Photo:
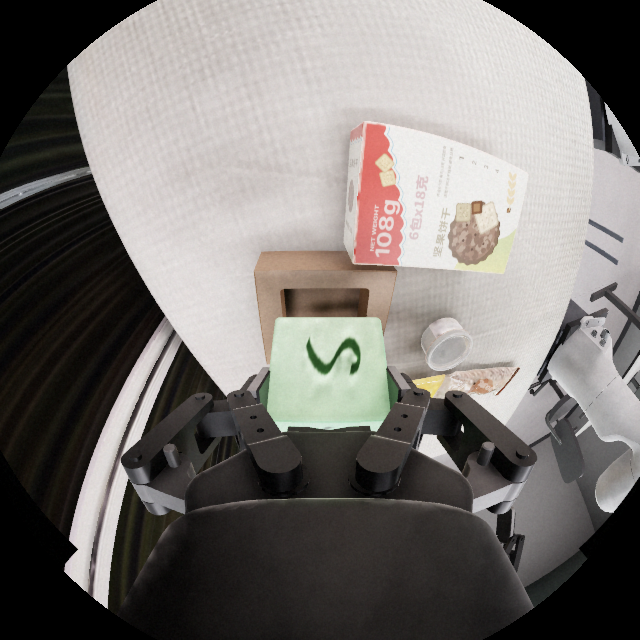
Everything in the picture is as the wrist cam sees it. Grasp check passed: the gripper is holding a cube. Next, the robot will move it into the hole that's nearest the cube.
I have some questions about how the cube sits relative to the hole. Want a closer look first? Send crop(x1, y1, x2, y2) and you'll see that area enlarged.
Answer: crop(210, 250, 420, 460)
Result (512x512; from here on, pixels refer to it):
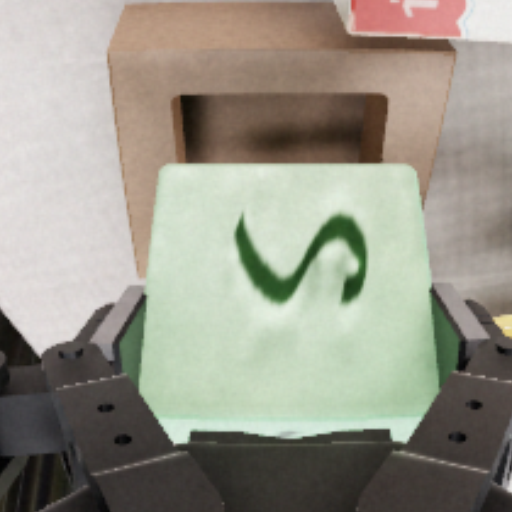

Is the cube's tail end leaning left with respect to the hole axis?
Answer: Yes

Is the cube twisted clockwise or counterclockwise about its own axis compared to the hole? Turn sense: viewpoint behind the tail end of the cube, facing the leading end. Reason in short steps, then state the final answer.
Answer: Across its leading end, its midline runs from (177,221) to (400,222)
Matched to the hole, that would run from (176,219) to (399,224)
So it's rolled about 3° counterclockwise
Answer: Counterclockwise

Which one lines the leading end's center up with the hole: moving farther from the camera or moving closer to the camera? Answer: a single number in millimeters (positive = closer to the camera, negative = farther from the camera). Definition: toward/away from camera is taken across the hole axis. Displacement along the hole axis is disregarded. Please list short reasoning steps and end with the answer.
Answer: Leading end at (289,222), hole at (280,179)
Gap along the axis ≈ 26.7 mm
Pushed straight in, it lands at (282,172)
Its miss has a component of 6.9 px closer to the camera
Scale that way ≈ 2.24 px/mm
Offset = 6.9 / 2.24 = 3.1 mm
Answer: -3.1

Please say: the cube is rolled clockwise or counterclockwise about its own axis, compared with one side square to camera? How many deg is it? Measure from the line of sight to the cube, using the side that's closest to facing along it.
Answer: Clockwise, 1 degree

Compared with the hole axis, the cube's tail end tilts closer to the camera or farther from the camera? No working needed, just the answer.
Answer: Farther

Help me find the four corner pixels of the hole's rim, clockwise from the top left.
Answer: (171,94), (394,93), (367,248), (183,252)

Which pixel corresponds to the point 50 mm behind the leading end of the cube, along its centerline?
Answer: (290,376)

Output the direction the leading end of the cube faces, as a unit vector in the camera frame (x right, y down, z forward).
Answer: [0.01, -0.83, 0.56]

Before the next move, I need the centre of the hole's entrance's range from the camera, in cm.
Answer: 21.5 cm

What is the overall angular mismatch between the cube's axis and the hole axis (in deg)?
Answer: 20 degrees
